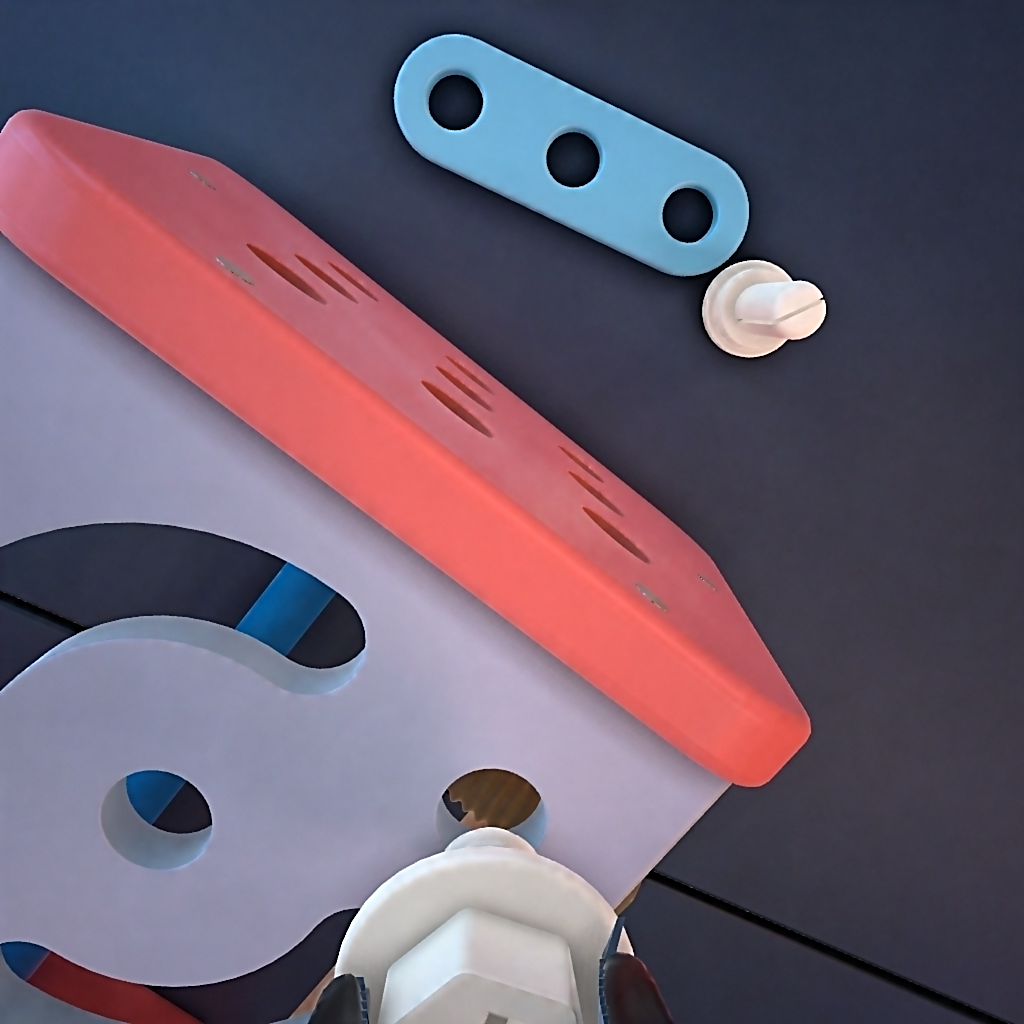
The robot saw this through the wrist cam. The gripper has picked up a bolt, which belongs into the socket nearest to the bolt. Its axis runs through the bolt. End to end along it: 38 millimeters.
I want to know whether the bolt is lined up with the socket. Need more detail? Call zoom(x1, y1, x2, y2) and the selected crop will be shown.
zoom(280, 574, 730, 1024)
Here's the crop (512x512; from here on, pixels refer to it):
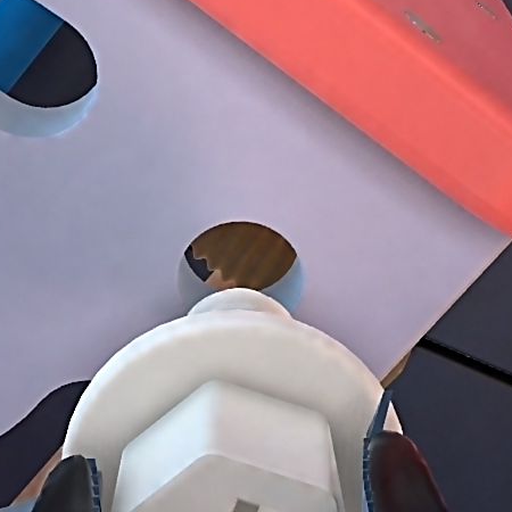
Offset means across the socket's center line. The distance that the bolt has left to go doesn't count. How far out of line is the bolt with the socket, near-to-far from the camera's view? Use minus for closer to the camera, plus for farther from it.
+4.0 mm
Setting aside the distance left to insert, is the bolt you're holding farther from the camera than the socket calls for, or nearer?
Farther
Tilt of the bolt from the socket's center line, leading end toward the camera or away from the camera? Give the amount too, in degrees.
4 degrees away
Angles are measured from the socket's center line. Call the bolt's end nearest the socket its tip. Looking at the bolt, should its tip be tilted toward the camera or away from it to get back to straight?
toward
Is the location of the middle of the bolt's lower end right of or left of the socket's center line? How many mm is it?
0.3 mm left
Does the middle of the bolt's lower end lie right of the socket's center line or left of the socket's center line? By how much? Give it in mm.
0.3 mm left
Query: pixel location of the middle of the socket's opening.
(240, 278)
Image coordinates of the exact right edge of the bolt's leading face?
(290, 335)
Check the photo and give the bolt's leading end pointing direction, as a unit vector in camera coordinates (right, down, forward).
[-0.01, -0.15, 0.99]
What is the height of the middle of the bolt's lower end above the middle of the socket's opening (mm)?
5.5
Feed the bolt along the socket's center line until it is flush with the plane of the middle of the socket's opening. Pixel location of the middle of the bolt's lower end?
(236, 308)
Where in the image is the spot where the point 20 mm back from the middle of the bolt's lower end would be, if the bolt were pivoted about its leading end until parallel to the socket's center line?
(232, 451)
